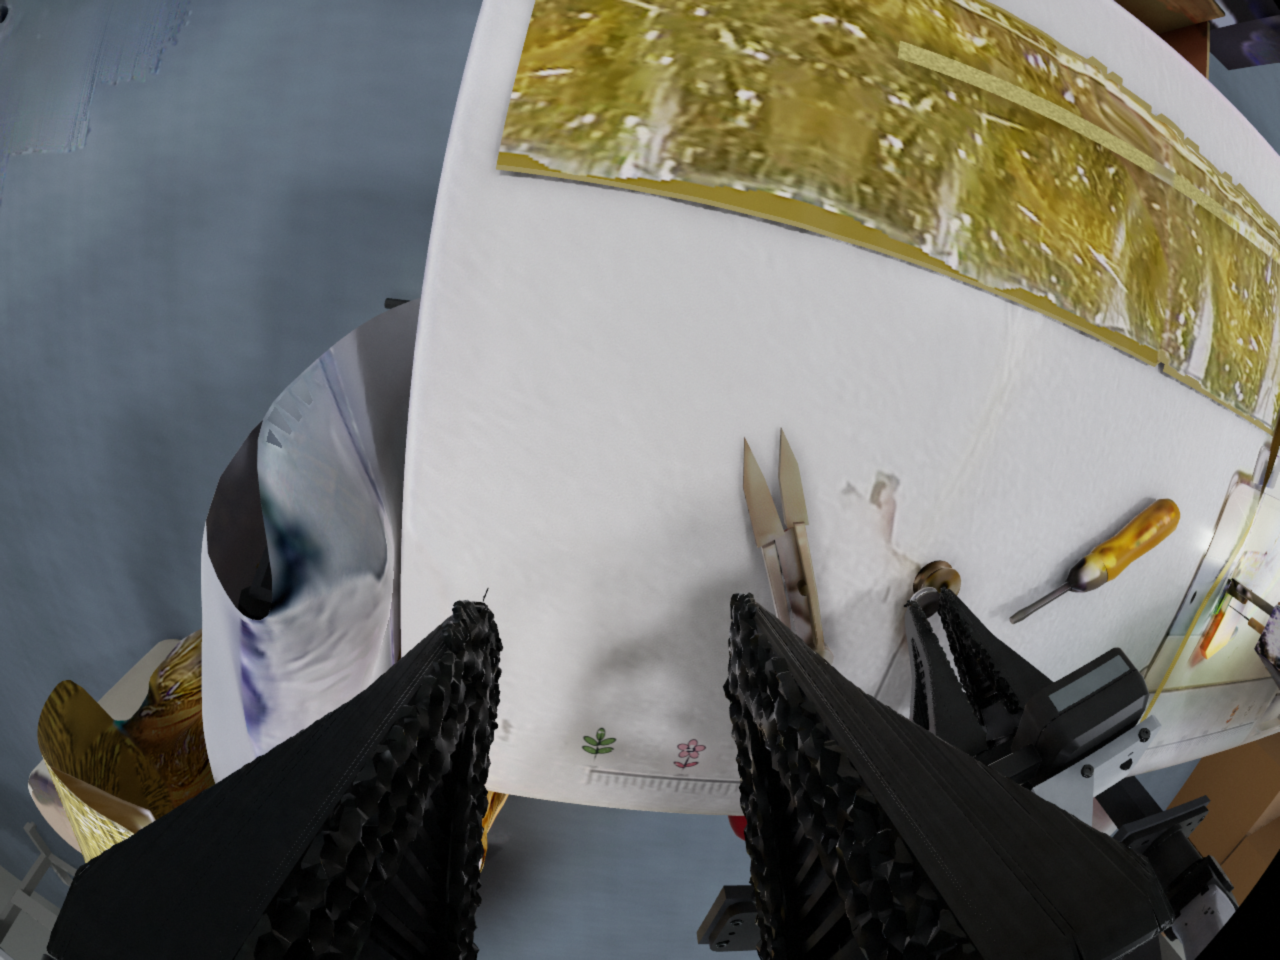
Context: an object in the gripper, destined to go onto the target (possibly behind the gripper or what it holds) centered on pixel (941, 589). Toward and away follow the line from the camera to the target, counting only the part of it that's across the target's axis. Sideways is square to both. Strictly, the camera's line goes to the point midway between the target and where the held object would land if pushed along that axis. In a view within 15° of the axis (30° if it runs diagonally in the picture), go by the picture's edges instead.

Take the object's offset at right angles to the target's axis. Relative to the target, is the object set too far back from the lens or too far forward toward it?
Too far forward toward the lens, 5.7 mm.
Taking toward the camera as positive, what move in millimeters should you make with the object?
-5.7 mm
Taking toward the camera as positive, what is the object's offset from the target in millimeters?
5.7 mm
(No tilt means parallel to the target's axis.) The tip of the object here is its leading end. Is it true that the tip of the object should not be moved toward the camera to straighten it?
Yes
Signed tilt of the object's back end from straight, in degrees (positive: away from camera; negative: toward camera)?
+6°
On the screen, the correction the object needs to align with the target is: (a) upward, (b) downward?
(a) upward
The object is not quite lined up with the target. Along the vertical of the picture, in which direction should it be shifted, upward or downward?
Upward
